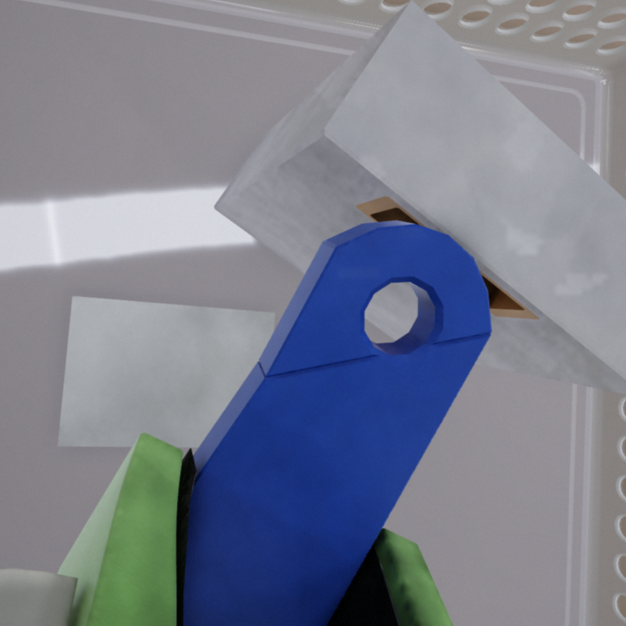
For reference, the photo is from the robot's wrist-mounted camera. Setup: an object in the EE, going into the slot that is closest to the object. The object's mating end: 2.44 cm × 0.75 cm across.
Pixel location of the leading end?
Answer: [439, 234]

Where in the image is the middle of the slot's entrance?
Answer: [446, 262]

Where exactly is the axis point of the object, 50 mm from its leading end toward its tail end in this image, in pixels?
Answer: [244, 558]

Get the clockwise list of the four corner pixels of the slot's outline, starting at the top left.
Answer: [369, 214], [397, 207], [525, 310], [487, 308]

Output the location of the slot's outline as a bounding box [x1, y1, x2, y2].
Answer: [369, 207, 525, 310]

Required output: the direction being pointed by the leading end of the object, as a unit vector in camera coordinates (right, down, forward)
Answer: [0.51, -0.86, -0.05]

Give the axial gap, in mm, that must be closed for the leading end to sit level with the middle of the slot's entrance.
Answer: 3 mm

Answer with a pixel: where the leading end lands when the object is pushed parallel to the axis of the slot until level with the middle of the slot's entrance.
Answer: [452, 213]

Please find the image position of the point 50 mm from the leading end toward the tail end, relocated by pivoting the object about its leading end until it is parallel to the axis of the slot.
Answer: [223, 586]

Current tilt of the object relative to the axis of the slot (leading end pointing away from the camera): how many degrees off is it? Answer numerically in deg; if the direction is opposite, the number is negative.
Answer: -13.1

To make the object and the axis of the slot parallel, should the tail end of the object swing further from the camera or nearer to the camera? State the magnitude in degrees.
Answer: nearer, 13.1°

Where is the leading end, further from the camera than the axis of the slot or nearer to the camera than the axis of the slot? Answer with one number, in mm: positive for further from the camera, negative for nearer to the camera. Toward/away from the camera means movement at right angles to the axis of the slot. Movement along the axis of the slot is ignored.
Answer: -18

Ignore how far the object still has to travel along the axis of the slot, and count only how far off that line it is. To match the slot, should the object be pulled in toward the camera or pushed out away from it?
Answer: Pushed out
